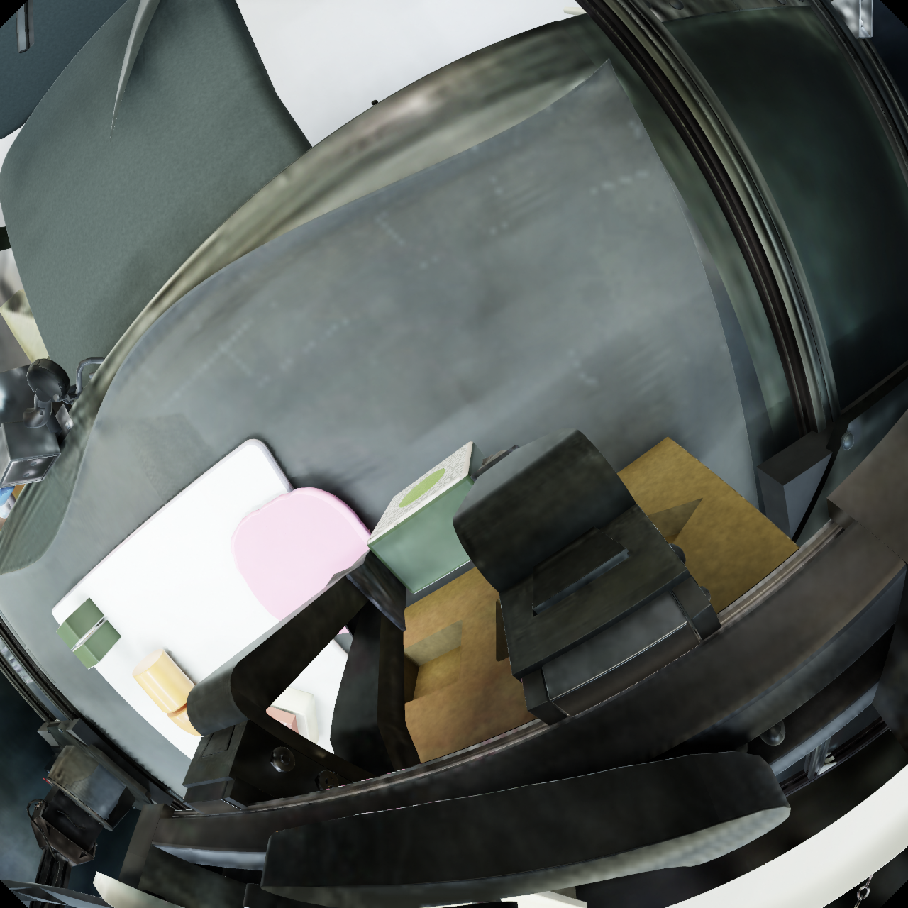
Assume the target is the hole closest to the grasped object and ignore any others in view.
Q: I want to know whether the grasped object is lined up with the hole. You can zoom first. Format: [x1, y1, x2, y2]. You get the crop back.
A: [330, 410, 630, 710]
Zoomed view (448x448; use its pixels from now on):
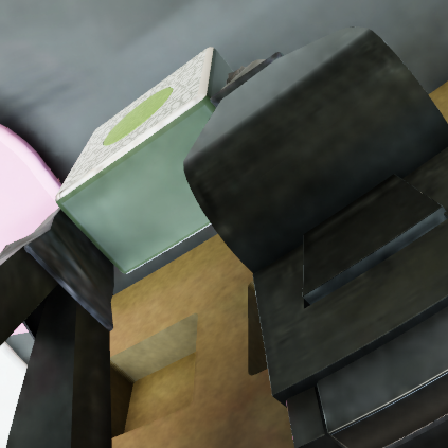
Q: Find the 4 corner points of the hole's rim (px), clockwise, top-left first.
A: (246, 284), (359, 216), (386, 304), (248, 377)
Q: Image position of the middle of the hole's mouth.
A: (308, 293)
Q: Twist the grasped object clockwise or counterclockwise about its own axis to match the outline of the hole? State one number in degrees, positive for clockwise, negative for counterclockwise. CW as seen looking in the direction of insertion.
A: 0.5
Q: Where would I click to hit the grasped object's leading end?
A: (199, 187)
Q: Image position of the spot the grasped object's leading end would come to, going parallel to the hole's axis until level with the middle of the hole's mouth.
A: (314, 313)
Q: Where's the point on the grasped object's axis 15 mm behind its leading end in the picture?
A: (156, 137)
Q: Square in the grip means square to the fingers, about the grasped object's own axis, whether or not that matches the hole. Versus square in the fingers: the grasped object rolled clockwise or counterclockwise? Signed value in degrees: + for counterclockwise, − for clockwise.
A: -1.2
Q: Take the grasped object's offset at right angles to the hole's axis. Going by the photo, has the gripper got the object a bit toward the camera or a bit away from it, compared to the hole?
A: A bit toward the camera, 8.5 mm.
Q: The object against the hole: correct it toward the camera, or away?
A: away
